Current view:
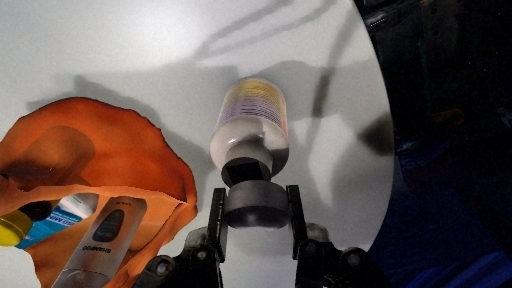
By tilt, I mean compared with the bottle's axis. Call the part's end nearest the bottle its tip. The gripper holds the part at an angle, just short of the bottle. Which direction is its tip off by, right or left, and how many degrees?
Left, 3.7 degrees
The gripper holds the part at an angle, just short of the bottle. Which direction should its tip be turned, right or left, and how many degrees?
Right, 3.7 degrees
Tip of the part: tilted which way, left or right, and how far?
3.7° to the left
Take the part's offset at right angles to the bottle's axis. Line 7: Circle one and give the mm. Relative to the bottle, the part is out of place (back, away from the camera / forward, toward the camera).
Back, away from the camera, 7.5 mm
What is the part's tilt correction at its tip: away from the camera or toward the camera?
The tip needs 14.2° away from the camera.
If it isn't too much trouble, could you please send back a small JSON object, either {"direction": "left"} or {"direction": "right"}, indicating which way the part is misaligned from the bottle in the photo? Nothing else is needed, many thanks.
{"direction": "right"}
